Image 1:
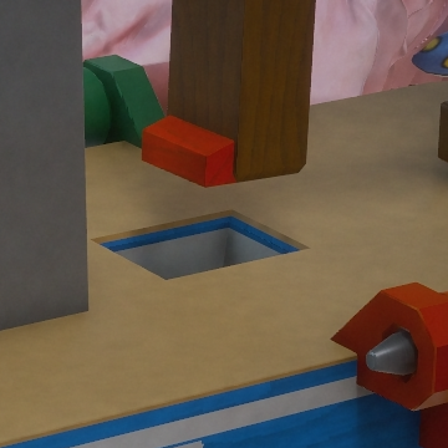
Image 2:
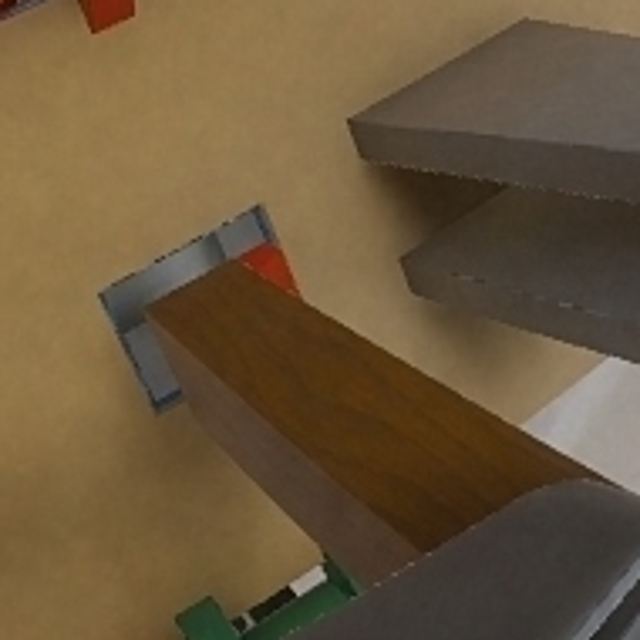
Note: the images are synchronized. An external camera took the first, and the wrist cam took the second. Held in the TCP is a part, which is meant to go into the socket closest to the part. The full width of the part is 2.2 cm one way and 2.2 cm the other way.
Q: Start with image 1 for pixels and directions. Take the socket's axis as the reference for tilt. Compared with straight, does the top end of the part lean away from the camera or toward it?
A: away
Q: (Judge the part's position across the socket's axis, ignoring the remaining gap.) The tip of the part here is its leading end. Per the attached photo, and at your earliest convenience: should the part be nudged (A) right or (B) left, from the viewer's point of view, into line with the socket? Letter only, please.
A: B
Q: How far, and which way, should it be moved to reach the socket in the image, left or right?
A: 3.4 mm left
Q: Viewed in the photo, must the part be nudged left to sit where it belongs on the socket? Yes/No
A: Yes
